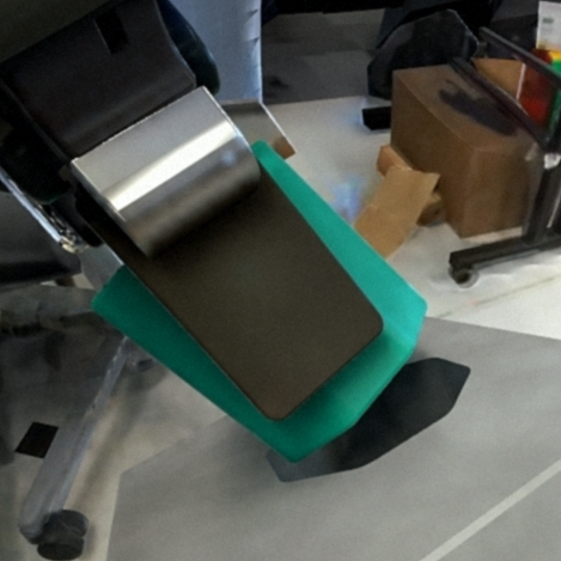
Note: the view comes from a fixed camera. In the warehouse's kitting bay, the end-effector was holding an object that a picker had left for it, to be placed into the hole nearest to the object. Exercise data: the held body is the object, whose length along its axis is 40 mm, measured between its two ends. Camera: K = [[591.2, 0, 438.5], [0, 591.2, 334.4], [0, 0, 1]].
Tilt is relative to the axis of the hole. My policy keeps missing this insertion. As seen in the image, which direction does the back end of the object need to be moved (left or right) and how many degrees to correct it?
Right, 22 degrees
